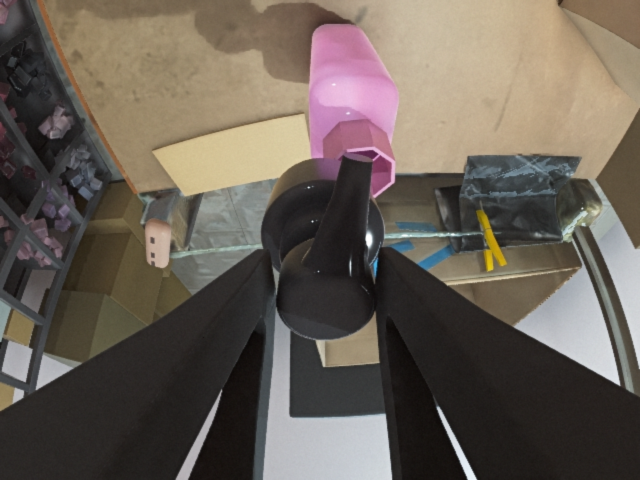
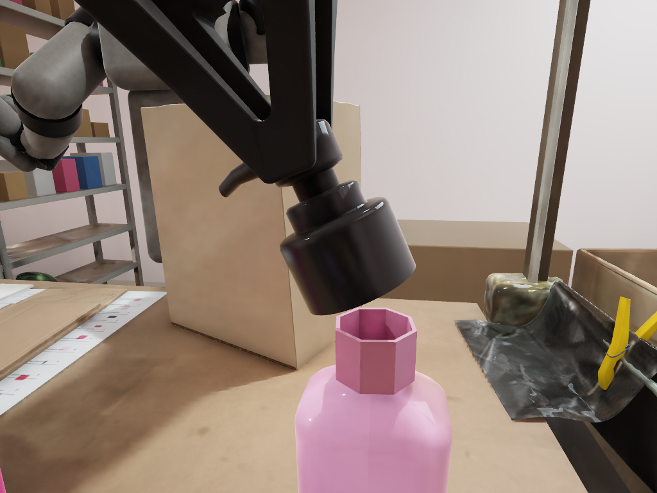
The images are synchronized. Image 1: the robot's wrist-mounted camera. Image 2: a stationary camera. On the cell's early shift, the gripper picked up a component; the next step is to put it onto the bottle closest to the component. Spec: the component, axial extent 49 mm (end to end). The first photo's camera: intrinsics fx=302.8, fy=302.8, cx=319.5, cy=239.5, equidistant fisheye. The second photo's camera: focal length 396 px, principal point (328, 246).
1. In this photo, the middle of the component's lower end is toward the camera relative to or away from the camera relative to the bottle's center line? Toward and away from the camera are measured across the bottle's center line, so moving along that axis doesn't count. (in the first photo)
Toward

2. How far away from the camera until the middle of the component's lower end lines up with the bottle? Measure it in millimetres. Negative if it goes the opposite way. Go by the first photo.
+5.3

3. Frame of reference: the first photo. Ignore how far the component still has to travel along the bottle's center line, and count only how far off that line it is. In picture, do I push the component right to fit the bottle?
Yes

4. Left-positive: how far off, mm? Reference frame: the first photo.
15.4 mm

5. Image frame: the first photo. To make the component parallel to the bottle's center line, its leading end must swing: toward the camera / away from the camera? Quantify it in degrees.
Toward, 24 degrees

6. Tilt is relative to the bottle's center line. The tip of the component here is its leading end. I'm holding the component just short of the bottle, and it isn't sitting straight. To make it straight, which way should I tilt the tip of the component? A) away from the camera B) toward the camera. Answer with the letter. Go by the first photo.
B
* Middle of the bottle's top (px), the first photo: (360, 175)
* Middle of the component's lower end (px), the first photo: (321, 207)
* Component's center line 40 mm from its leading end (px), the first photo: (325, 282)
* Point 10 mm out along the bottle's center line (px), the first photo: (363, 193)
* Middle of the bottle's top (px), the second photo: (374, 323)
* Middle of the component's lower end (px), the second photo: (361, 285)
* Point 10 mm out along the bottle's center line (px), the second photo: (375, 296)
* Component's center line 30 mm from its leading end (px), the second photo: (320, 195)
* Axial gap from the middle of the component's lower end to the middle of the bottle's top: 19.8 mm
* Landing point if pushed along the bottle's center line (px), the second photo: (360, 344)
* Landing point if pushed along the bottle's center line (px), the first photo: (320, 169)
